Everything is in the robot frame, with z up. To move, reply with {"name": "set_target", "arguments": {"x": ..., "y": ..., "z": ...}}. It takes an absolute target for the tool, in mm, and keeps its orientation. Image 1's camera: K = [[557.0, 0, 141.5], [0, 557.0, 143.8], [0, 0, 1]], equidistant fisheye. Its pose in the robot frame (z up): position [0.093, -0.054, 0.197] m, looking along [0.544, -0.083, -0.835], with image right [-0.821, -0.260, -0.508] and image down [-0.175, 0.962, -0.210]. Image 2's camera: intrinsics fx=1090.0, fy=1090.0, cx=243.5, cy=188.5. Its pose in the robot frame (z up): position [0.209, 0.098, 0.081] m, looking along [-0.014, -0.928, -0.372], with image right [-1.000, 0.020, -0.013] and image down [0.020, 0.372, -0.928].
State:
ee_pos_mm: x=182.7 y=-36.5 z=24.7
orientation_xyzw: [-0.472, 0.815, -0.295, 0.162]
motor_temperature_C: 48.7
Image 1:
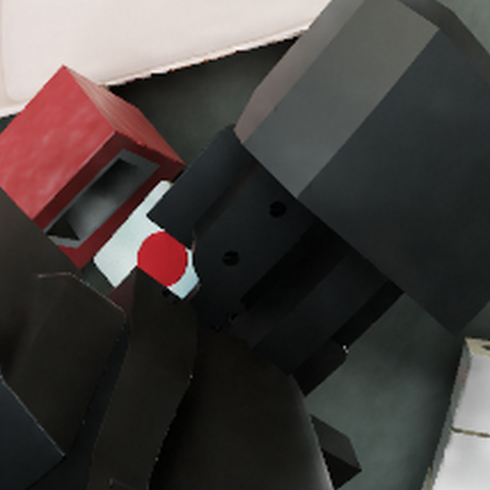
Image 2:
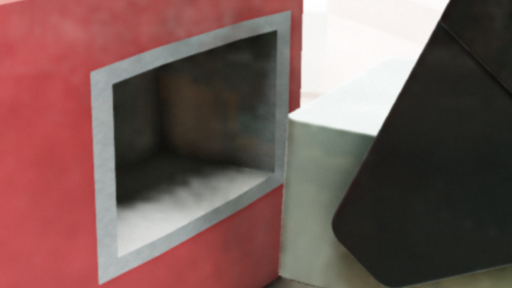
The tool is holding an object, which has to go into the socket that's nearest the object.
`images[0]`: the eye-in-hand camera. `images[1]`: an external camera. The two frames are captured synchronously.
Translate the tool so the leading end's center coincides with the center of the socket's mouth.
{"name": "set_target", "arguments": {"x": 201.2, "y": -39.0, "z": 27.4}}
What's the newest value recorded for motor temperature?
48.7 C
